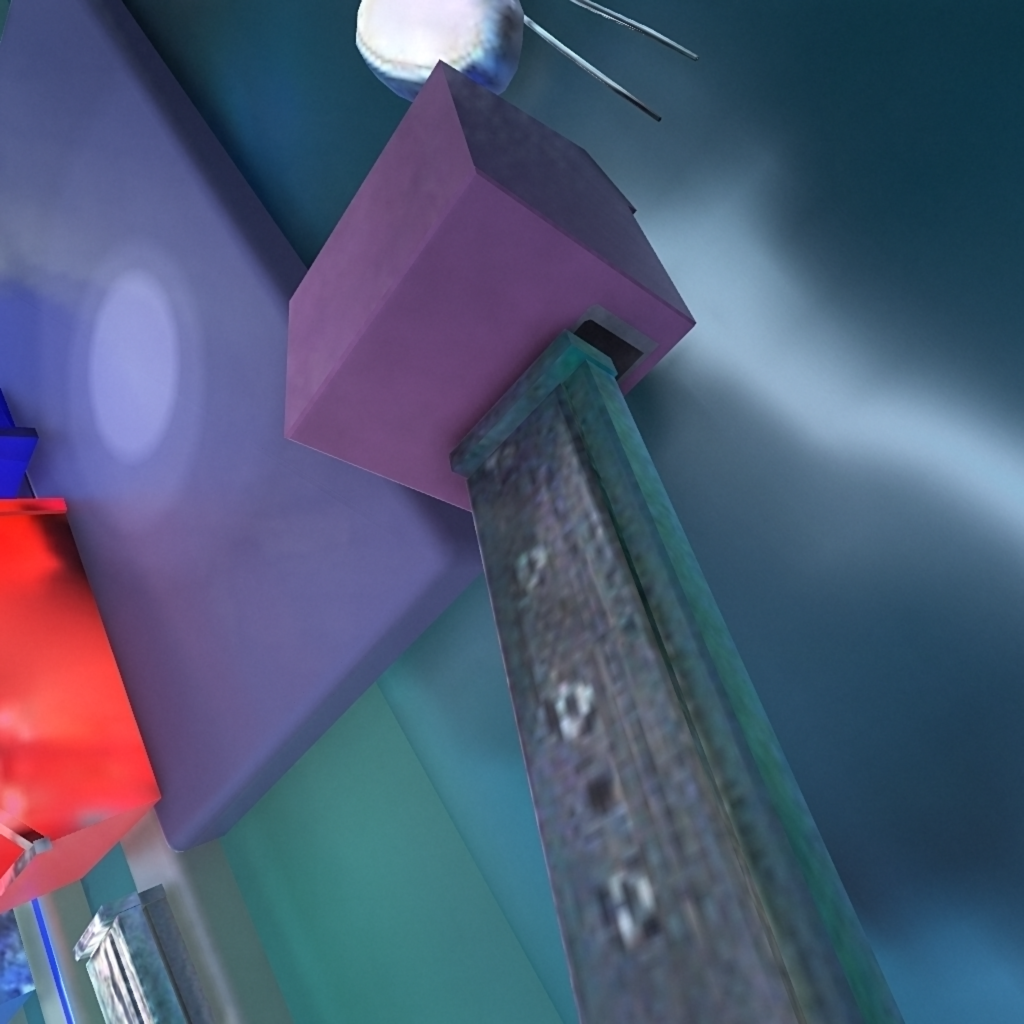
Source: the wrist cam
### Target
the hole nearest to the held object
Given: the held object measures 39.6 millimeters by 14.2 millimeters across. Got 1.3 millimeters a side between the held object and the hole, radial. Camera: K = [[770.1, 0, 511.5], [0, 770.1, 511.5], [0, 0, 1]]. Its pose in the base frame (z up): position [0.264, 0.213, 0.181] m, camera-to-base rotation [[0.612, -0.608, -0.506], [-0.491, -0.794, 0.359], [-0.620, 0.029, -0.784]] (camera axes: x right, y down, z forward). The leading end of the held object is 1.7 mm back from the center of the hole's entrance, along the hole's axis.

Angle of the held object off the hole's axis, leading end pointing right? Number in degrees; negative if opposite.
-1

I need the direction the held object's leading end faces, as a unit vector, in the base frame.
[-0.01, 0.91, -0.42]

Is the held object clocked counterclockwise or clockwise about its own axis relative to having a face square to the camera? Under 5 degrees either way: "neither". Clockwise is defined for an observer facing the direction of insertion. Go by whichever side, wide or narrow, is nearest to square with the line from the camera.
Counterclockwise

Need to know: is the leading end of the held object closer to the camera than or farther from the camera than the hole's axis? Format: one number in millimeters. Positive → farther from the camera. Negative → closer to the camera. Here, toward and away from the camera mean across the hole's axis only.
-3.0

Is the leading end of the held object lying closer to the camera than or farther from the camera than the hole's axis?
Closer

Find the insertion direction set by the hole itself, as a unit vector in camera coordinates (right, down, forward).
[-0.17, -0.73, 0.67]

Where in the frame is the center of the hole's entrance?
(552, 404)

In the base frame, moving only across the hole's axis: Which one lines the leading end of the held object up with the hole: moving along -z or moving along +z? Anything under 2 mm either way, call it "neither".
-z

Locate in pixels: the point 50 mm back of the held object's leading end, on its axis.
(582, 589)

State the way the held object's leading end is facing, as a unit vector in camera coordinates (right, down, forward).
[-0.19, -0.73, 0.66]

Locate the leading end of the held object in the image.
(525, 407)

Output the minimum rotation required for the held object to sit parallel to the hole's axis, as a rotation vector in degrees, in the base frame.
[-1, 0, 0]

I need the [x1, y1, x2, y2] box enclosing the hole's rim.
[467, 317, 644, 477]

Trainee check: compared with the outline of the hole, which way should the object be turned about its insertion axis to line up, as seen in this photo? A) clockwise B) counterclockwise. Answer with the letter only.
B

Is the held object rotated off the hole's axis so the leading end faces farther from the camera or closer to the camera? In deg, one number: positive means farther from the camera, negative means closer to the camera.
-1

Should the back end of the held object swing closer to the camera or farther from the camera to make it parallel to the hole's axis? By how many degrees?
Closer, 1 degree

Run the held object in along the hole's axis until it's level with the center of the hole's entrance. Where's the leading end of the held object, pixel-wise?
(524, 402)

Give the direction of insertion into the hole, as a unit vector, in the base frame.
[0.00, 0.90, -0.44]
